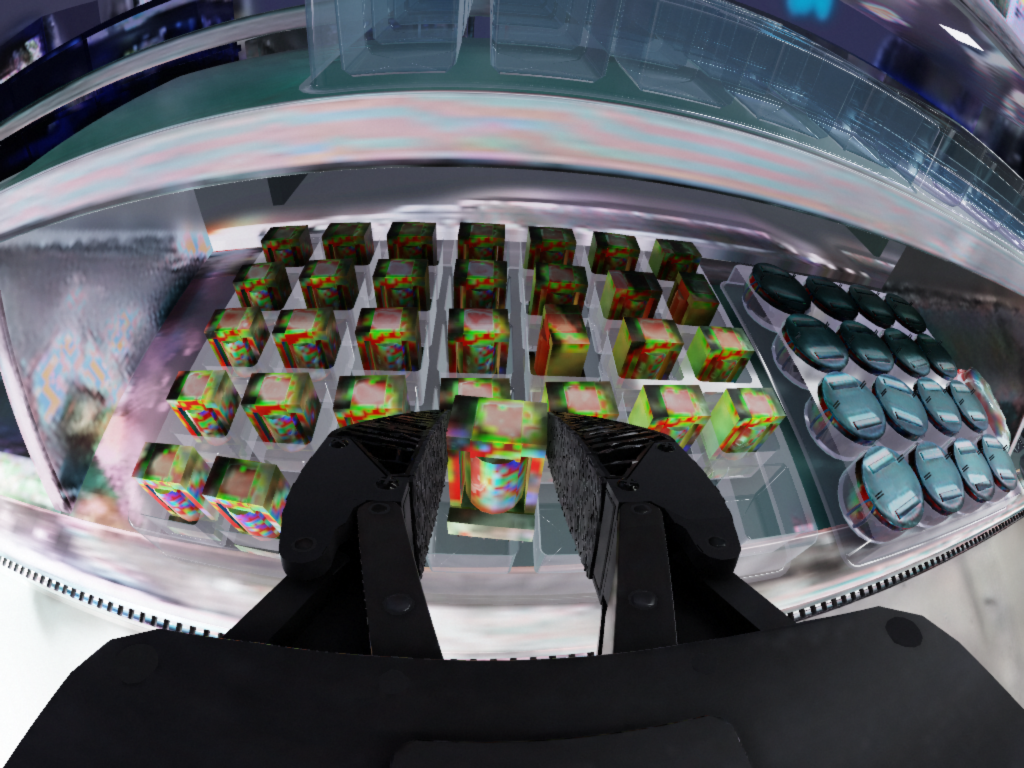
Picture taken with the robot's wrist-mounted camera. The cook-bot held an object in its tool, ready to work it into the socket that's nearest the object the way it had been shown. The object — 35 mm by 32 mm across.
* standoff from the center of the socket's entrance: 4 mm

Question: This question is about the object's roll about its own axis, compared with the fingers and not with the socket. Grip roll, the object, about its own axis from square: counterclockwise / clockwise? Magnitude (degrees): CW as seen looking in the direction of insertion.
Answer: 6° clockwise

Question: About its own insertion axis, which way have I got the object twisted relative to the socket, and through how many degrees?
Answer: Clockwise, through 6 degrees.

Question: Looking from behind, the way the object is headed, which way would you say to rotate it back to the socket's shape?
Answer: Counterclockwise.

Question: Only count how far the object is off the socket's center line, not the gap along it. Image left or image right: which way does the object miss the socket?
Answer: Image right

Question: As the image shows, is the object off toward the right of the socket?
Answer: Yes

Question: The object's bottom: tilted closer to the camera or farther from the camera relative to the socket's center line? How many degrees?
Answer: 9° closer

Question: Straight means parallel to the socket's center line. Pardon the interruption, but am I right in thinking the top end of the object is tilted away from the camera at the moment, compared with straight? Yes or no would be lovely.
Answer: Yes

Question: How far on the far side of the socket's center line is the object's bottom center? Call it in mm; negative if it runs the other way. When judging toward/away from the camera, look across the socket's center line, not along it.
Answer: 0
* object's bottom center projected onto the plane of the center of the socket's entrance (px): (493,511)
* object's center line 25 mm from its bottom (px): (495,470)
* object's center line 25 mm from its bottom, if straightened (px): (496,479)
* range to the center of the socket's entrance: 19.0 cm
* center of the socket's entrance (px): (470,509)
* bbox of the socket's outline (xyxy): [419, 466, 520, 555]
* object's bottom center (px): (493,508)
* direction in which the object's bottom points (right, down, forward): [-0.06, 0.76, 0.64]
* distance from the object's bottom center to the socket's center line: 9 mm
